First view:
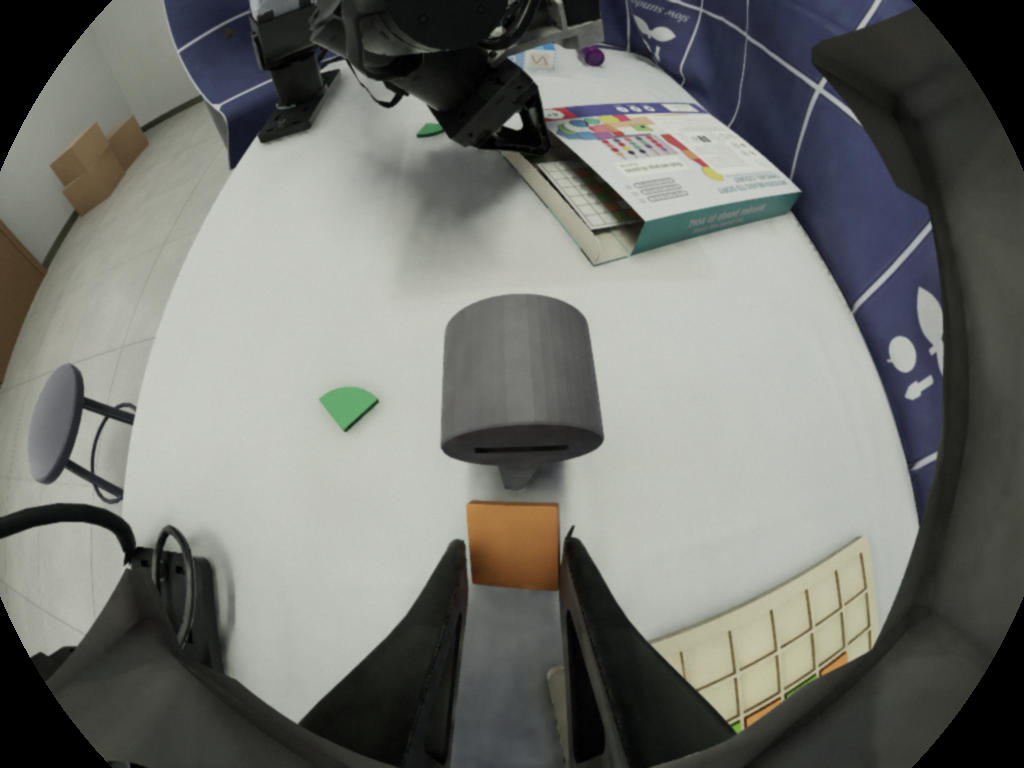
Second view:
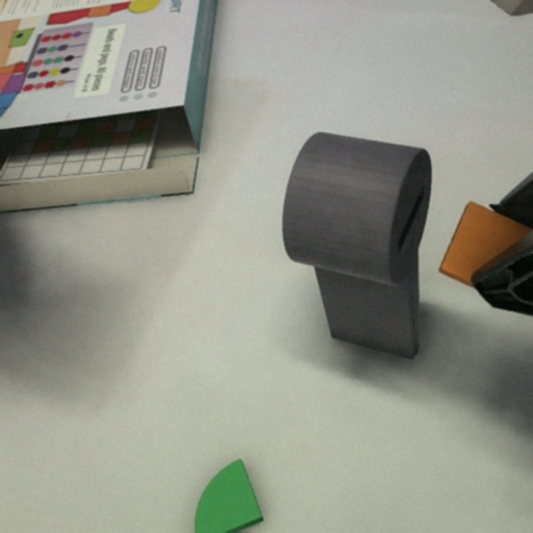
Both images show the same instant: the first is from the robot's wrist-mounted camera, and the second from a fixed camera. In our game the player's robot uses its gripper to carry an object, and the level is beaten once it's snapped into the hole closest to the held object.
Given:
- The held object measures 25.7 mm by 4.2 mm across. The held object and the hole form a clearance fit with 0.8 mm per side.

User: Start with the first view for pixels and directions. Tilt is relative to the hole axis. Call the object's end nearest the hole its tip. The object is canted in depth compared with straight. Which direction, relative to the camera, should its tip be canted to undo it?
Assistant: Away from the camera
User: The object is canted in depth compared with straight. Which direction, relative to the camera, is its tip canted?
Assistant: Toward the camera
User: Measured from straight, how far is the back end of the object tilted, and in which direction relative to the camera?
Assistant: 22°, away from the camera
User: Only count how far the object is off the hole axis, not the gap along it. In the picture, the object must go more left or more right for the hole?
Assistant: More right
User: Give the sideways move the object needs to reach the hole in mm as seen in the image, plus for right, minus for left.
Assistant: +3.7 mm
